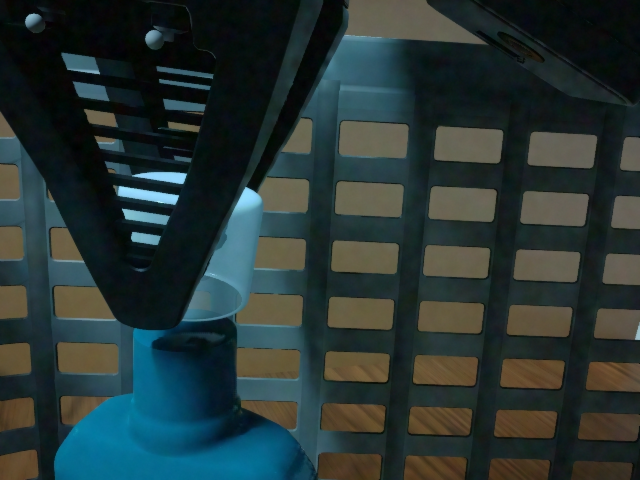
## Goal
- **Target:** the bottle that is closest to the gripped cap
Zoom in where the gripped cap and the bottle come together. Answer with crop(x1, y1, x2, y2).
crop(80, 190, 290, 400)
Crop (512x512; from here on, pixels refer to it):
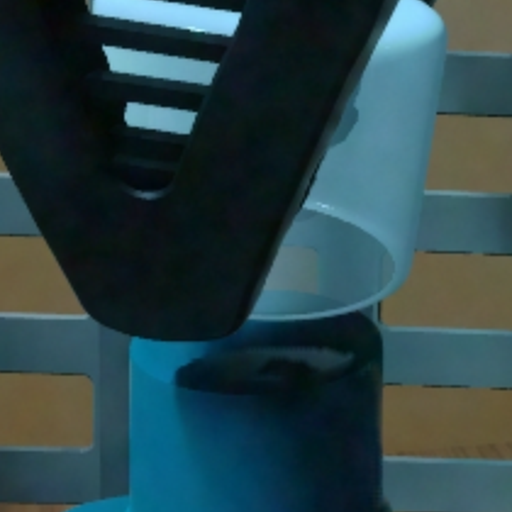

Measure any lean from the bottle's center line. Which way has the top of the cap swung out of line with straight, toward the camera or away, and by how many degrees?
Toward the camera, 2.4°

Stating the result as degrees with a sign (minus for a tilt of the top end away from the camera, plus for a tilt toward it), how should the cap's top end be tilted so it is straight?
-2.4°

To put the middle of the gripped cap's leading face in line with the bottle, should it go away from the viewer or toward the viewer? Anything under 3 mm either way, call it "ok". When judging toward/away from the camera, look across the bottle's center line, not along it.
ok

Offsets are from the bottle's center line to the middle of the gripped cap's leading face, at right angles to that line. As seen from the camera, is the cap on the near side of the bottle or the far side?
near

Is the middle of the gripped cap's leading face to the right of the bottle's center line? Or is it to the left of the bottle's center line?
Left

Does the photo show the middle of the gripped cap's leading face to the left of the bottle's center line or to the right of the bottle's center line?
Left

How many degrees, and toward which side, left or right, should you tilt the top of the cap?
6.2 degrees, left

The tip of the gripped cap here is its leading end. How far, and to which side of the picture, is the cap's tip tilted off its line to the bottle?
6.2° to the left
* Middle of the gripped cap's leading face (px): [248, 251]
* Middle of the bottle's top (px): [257, 331]
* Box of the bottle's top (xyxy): [128, 284, 381, 385]
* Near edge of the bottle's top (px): [258, 385]
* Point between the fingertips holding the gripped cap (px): [200, 243]
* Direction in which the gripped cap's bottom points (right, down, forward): [-0.17, 0.94, 0.28]
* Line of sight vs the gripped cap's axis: 67.0 deg
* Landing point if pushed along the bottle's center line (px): [249, 338]
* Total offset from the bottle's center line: 1.9 mm
